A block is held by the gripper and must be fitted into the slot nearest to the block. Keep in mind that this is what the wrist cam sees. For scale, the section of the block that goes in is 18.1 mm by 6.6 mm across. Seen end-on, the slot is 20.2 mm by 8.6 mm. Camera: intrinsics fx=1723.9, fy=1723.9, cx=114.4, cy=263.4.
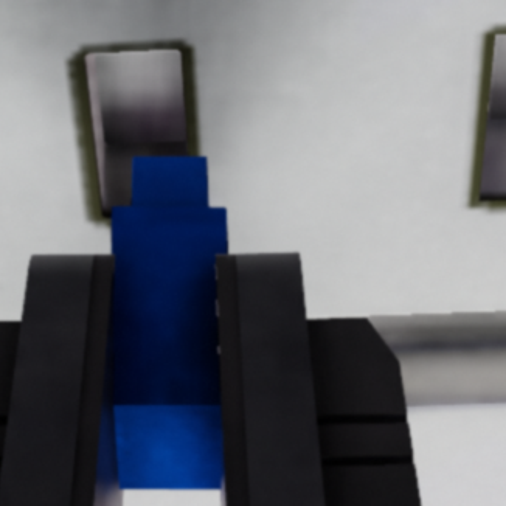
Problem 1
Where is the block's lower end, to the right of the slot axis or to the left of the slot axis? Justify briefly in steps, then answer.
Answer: Leading end at (173, 235), slot at (139, 138)
Gap along the axis ≈ 9.7 mm
Pushed straight in, it lands at (172, 161)
Its miss has a component of 32.4 px to the right
Scale that way ≈ 10.82 px/mm
Offset = 32.4 / 10.82 = 3.0 mm
Answer: right

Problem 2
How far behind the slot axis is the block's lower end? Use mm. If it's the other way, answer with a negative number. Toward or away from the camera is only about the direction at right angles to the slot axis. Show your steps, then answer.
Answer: Leading end at (173, 235), slot at (139, 138)
Gap along the axis ≈ 9.7 mm
Pushed straight in, it lands at (172, 161)
Its miss has a component of 23.5 px away from the viewer
Scale that way ≈ 8.02 px/mm
Offset = 23.5 / 8.02 = 2.9 mm
Answer: 2.9

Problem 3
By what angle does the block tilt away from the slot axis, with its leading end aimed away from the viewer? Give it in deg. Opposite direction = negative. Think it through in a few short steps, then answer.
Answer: If it were straight, the block would be seen about 45° from end-on
It's seen about 40° from end-on
Its rear end leans 45 - 40 = 5° toward the viewer, so its leading end points away from the viewer
Answer: 5

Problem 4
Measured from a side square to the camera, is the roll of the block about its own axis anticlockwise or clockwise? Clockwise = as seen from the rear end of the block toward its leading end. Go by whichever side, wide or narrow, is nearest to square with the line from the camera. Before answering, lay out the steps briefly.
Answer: Across its leading end, its midline runs from (137, 236) to (210, 234)
Square to the camera, that would run from (137, 235) to (210, 235)
So it's rolled about 2° anticlockwise
Answer: anticlockwise

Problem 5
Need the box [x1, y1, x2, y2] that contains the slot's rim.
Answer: [82, 49, 191, 219]

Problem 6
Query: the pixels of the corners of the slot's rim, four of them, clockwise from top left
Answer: (82, 55), (180, 49), (191, 215), (102, 219)

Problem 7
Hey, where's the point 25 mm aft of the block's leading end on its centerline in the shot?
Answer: (174, 439)

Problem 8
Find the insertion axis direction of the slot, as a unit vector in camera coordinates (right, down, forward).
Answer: [0.01, -0.72, 0.69]
